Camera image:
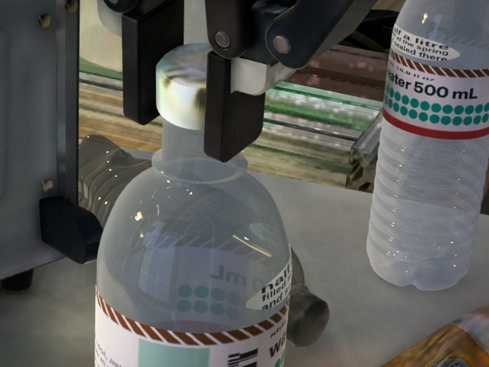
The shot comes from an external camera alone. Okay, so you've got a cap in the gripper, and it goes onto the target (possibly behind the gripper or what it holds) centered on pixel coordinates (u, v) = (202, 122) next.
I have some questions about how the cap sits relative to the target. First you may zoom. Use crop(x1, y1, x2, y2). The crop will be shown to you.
crop(130, 20, 280, 170)
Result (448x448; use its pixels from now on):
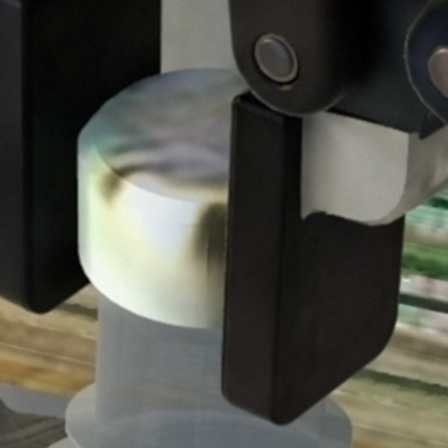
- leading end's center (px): [211, 248]

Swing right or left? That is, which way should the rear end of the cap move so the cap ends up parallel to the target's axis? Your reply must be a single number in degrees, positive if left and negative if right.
-1.5
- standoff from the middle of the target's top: 6.0 mm

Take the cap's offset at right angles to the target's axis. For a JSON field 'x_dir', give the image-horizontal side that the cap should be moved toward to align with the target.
right
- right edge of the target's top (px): [333, 311]
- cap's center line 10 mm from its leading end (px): [213, 167]
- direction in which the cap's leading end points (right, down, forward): [-0.04, 0.77, 0.64]
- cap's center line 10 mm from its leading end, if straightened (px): [216, 155]
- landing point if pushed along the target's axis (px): [208, 303]

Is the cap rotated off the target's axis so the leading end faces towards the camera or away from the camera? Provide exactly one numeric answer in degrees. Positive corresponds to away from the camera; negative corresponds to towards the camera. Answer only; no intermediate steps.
15.2
